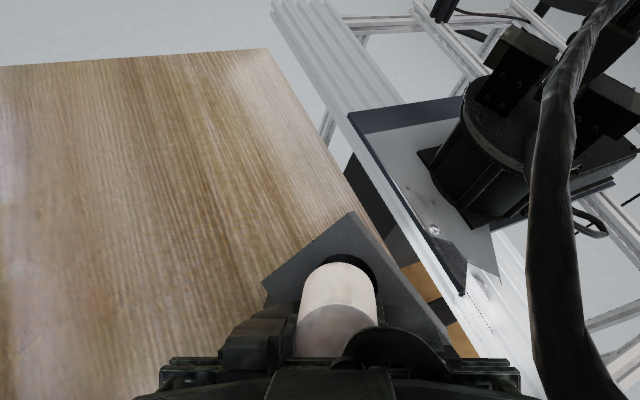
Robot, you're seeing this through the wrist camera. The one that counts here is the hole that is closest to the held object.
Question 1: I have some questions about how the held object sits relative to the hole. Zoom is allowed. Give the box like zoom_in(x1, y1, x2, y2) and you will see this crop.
zoom_in(290, 200, 420, 330)
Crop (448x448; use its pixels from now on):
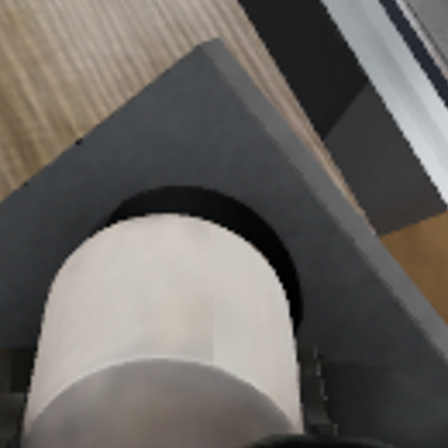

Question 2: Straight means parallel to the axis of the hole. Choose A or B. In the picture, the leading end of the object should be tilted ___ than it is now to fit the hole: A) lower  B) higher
A

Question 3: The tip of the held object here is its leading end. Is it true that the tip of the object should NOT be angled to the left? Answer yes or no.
yes

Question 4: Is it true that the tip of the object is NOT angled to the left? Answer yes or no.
no
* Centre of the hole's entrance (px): [184, 302]
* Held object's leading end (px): [167, 324]
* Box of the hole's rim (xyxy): [70, 186, 302, 418]
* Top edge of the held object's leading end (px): [166, 212]
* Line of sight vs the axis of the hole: 15.9°
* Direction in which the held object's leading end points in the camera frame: [0.06, -0.28, 0.96]
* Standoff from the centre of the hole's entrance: 13 mm
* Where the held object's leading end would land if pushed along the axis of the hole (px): [183, 297]
